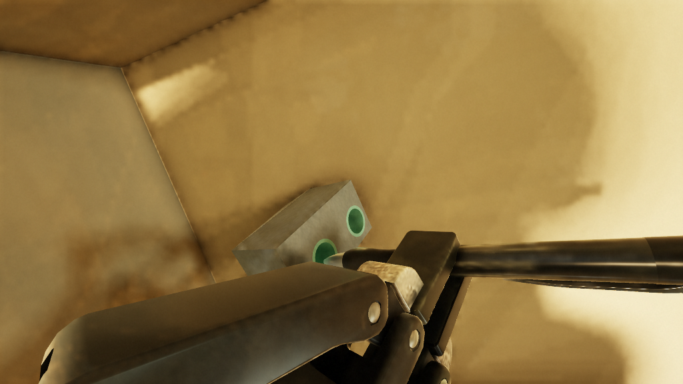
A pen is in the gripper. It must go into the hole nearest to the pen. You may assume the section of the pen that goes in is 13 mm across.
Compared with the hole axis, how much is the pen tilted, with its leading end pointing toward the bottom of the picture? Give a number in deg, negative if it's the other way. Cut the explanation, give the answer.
1
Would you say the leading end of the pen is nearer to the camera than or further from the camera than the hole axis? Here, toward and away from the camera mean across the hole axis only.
Nearer
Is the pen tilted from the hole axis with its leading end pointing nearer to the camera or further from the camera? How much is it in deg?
0°
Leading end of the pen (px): (324, 261)
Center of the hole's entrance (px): (325, 257)
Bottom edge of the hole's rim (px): (325, 272)
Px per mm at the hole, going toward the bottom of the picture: 1.8
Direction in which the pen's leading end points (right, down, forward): [-0.77, 0.17, 0.62]
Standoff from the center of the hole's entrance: 5.8 mm
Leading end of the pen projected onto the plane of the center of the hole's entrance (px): (317, 261)
